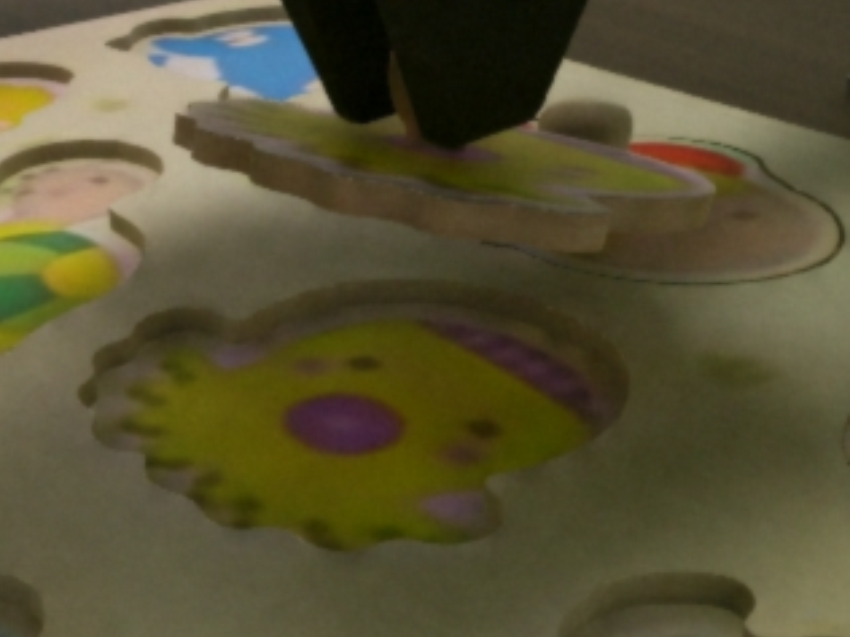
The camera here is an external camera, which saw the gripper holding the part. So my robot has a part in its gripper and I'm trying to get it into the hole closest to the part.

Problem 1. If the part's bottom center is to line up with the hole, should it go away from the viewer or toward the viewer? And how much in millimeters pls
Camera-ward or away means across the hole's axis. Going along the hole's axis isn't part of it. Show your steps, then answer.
Bottom at (433, 178), hole at (343, 391)
Gap along the axis ≈ 19.2 mm
Pushed straight in, it lands at (432, 333)
Its miss has a component of 57.3 px away from the viewer
Scale that way ≈ 4.13 px/mm
Offset = 57.3 / 4.13 = 13.9 mm
Final answer: toward, 13.9 mm

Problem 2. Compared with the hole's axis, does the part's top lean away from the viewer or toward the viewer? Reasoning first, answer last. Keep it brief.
If it were straight, the part would be seen about 70° from end-on
It's seen about 80° from end-on
Its top leans 80 - 70 = 10° away from the viewer, so its bottom points toward the viewer
Final answer: away

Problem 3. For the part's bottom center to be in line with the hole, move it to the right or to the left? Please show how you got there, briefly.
Bottom at (433, 178), hole at (343, 391)
Gap along the axis ≈ 19.2 mm
Pushed straight in, it lands at (432, 333)
Its miss has a component of 89.8 px to the right
Scale that way ≈ 8.93 px/mm
Offset = 89.8 / 8.93 = 10.1 mm
Final answer: left

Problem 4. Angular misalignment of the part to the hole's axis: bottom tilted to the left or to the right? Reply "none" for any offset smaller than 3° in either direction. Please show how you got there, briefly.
Bottom at (433, 178)
10 mm back along its center line: (450, 87)
If it were straight, that would be at (434, 90)
The difference has a component of 16.9 px to the right
At about 9.48 px/mm, that's 16.9 / 9.48 = 1.8 mm
Its top leans asin(1.8 / 10) = 10° that way, so its bottom points to the left
Final answer: left

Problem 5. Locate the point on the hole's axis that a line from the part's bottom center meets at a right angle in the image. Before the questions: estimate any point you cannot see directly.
(338, 229)
